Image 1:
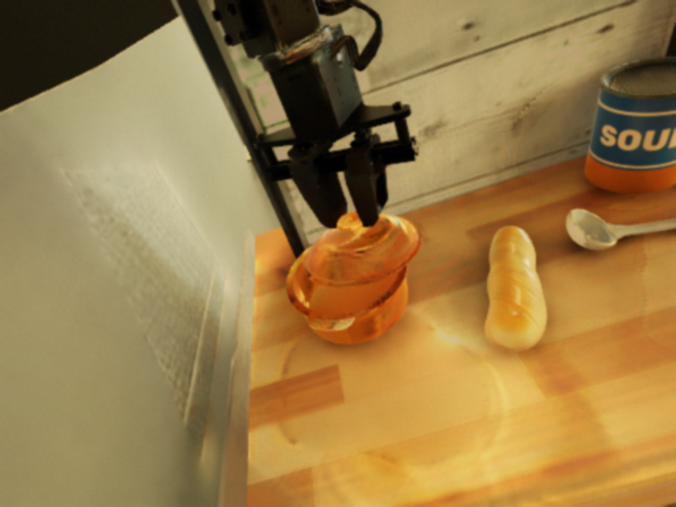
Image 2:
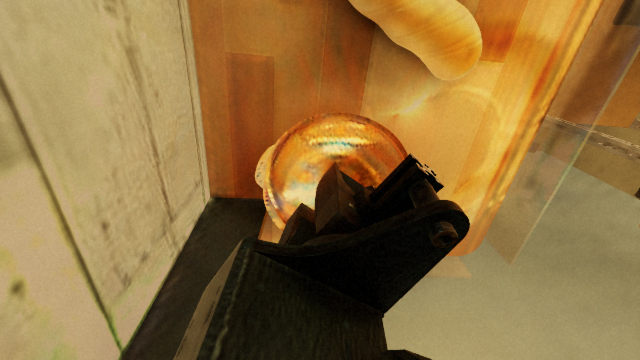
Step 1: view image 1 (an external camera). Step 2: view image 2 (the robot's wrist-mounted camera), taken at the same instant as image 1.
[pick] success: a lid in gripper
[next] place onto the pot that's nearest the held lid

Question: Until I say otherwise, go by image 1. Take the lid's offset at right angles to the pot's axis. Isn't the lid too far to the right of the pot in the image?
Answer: Yes
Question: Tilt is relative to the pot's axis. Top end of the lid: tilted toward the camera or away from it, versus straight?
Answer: Away
